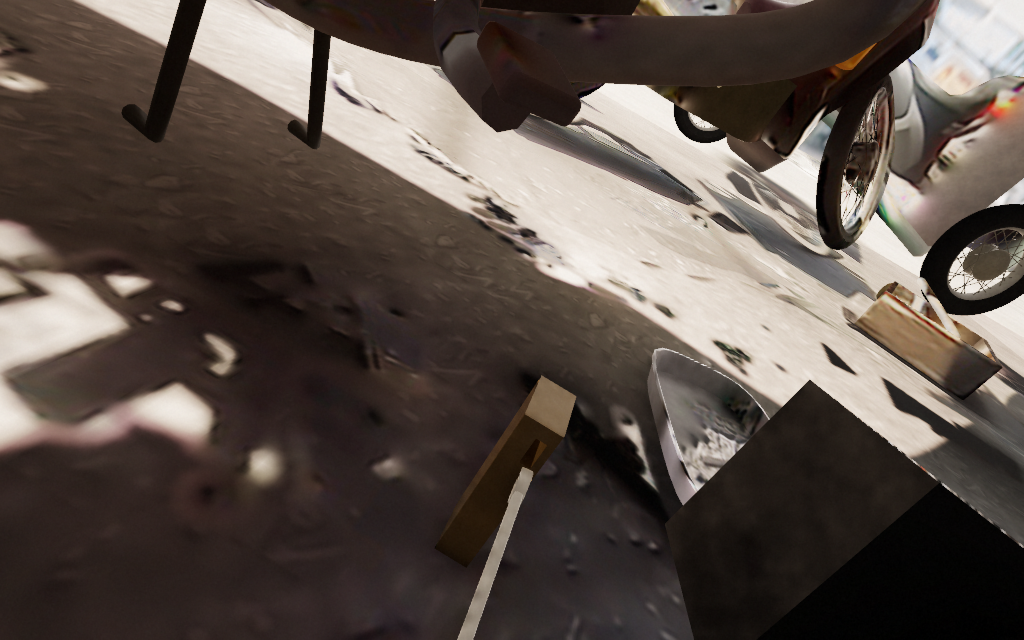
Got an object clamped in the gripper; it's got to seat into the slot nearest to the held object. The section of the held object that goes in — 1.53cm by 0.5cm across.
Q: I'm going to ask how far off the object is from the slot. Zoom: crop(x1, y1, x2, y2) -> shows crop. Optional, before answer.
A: crop(400, 400, 620, 620)
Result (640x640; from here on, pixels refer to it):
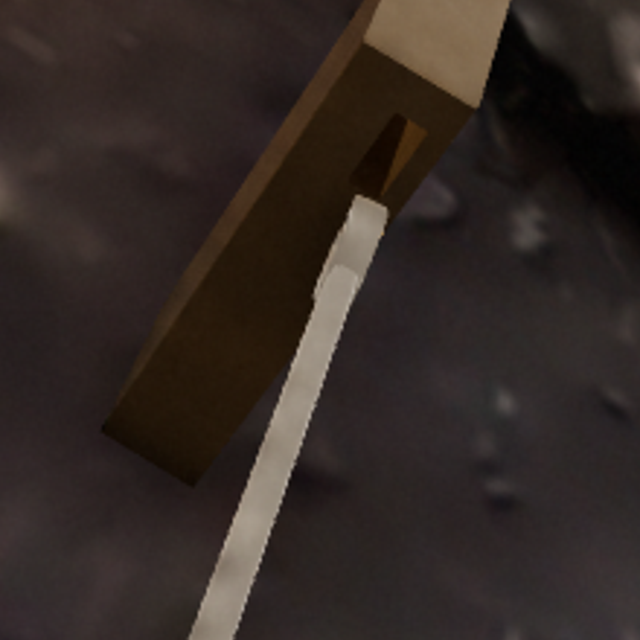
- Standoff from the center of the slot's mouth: 7.2 mm
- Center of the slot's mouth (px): [387, 157]
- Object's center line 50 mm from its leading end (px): [262, 497]
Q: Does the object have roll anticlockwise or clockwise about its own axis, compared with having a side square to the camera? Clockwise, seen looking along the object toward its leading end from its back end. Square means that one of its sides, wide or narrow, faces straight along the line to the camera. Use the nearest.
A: Clockwise
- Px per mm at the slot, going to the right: 6.8
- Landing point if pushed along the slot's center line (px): [375, 187]
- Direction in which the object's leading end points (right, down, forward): [0.26, -0.39, 0.88]
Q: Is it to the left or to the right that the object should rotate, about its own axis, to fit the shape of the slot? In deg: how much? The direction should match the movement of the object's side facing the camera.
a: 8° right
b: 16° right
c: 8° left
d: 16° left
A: a
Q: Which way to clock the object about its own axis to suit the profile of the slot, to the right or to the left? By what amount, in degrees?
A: Right, 8°
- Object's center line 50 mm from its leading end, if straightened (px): [260, 500]
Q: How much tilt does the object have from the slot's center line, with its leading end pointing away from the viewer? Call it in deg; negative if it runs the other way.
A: 0
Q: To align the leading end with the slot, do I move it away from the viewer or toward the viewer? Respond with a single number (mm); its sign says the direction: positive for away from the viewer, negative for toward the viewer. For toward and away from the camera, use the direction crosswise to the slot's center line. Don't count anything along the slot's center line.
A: -6.3
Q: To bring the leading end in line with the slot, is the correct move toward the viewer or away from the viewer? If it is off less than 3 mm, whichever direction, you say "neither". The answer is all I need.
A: Toward
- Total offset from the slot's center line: 6.3 mm
